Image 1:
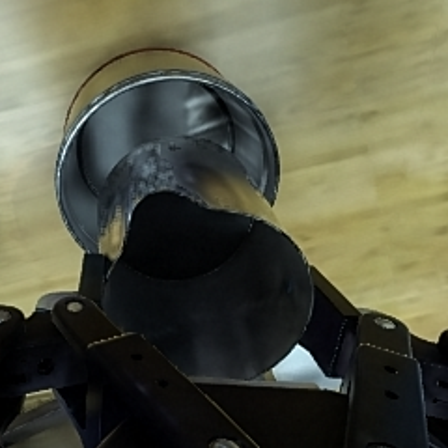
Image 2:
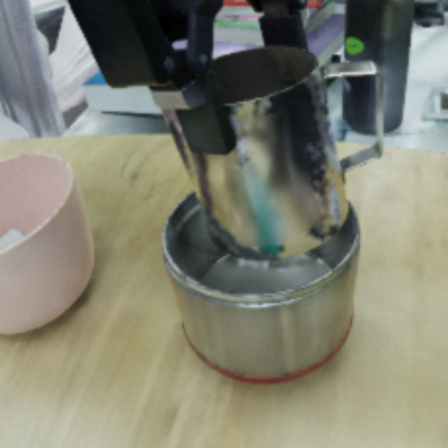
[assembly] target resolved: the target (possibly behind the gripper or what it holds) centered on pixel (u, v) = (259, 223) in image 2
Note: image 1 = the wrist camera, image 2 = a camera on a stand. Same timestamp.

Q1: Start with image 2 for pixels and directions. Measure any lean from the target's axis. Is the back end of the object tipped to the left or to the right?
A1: left

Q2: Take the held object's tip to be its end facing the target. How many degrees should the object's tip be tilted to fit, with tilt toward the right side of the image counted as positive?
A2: -8°

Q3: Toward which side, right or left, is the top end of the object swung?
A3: left

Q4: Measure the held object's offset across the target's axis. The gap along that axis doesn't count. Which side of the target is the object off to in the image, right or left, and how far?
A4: Right, 9.9 mm
